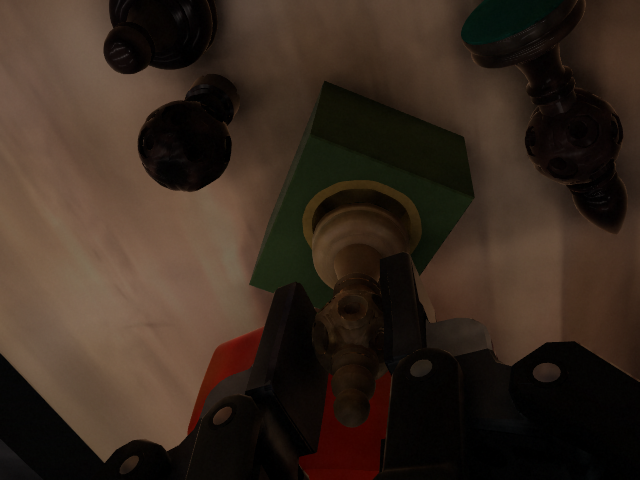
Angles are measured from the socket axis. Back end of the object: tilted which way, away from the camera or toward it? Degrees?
Toward the camera, 10°
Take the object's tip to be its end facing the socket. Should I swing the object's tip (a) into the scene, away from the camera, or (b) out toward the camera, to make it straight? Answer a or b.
b
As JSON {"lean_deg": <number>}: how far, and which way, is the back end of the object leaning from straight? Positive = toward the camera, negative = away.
{"lean_deg": 10}
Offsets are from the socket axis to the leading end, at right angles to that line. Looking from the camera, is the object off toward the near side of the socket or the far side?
Far side
